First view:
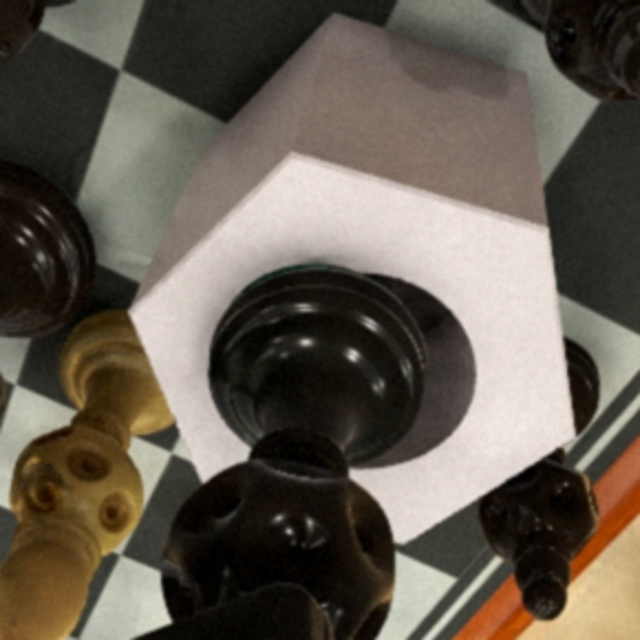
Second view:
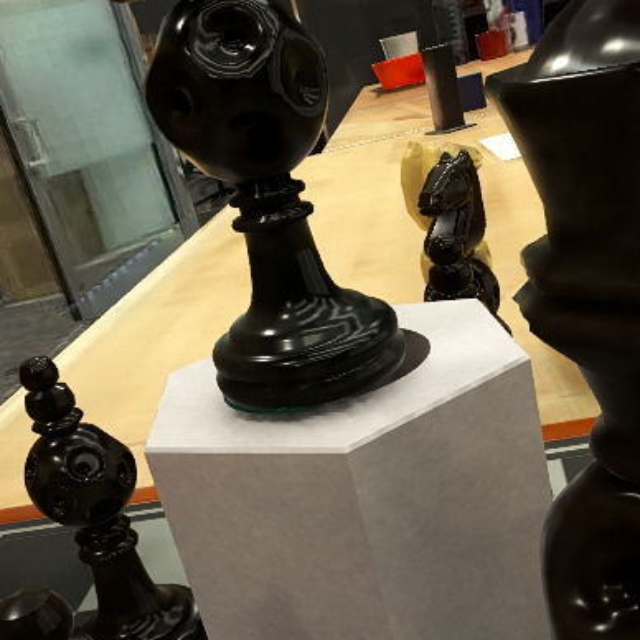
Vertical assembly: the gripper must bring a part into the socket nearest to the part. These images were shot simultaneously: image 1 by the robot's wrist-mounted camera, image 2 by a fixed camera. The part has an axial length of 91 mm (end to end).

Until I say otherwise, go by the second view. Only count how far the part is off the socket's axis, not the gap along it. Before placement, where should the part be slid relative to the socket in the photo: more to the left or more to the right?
It should be slid more to the right.
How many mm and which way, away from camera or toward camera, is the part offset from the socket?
6.3 mm toward the camera.
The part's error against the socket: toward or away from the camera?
Toward
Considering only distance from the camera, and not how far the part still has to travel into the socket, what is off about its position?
It is too close to the camera
